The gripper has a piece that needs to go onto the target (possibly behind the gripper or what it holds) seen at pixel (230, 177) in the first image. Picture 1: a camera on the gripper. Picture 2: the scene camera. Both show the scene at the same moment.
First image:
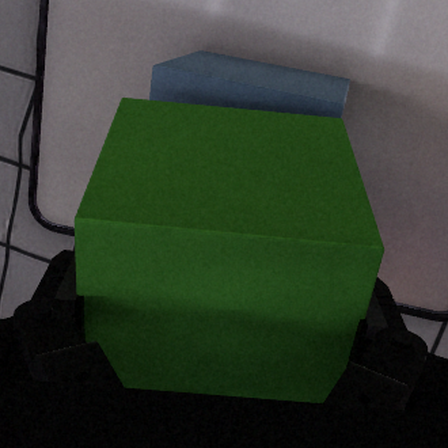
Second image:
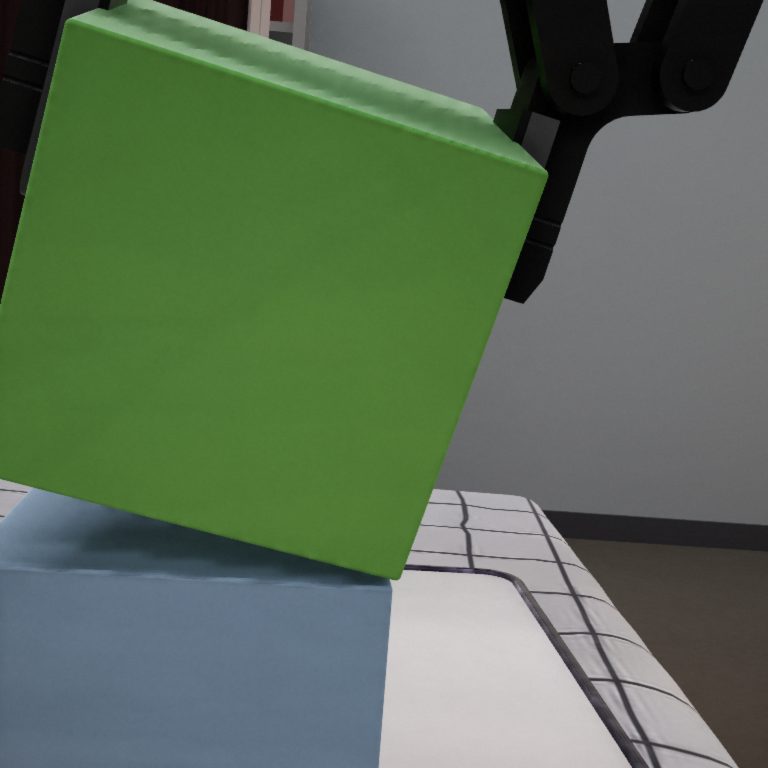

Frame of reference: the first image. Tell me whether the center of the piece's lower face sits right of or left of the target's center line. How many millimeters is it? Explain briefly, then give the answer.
Leading end at (222,198), target at (230,177)
Gap along the axis ≈ 15.0 mm
Pushed straight on, it lands at (231,186)
Its miss has a component of 1.2 px right
Scale that way ≈ 2.65 px/mm
Offset = 1.2 / 2.65 = 0.5 mm
=> 0.5 mm right
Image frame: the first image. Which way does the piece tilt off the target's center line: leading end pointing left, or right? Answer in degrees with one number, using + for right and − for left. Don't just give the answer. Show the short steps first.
Leading end at (222,198)
50 mm back along its center line: (219,292)
If it were straight, that would be at (185,251)
The difference has a component of 31.6 px right
At about 3.49 px/mm, that's 31.6 / 3.49 = 9.1 mm
Its back end leans asin(9.1 / 50) = 10° that way, so its leading end points left
=> -10
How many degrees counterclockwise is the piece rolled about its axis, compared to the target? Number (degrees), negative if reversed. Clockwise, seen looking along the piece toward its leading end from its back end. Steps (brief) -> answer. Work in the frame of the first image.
Across its leading end, its midline runs from (120,189) to (324,207)
Matched to the target, that would run from (120,185) to (323,211)
So it's rolled about 3° counterclockwise
=> 3
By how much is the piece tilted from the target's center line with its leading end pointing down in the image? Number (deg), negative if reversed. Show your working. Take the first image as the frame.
Leading end at (222,198)
50 mm back along its center line: (219,292)
If it were straight, that would be at (185,251)
The difference has a component of 41.1 px down in the image
At about 3.29 px/mm, that's 41.1 / 3.29 = 12.5 mm
Its back end leans asin(12.5 / 50) = 14° that way, so its leading end points up in the image
=> -14
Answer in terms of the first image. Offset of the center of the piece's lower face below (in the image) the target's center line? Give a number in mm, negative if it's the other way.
3.5
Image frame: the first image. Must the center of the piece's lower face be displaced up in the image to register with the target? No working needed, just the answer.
Yes
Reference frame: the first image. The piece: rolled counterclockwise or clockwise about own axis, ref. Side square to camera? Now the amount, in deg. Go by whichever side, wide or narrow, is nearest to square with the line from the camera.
3° clockwise
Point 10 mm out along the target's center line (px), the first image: (224,185)
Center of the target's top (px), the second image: (194,518)
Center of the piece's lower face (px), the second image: (203,444)
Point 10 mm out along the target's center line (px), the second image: (197,467)
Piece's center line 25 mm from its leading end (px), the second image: (240,321)
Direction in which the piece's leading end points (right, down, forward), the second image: [-0.31, 0.90, 0.31]
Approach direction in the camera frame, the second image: [-0.08, 0.99, 0.12]
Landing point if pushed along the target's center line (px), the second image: (198,523)
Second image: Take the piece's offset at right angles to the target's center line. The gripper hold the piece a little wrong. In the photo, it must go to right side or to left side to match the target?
Left side
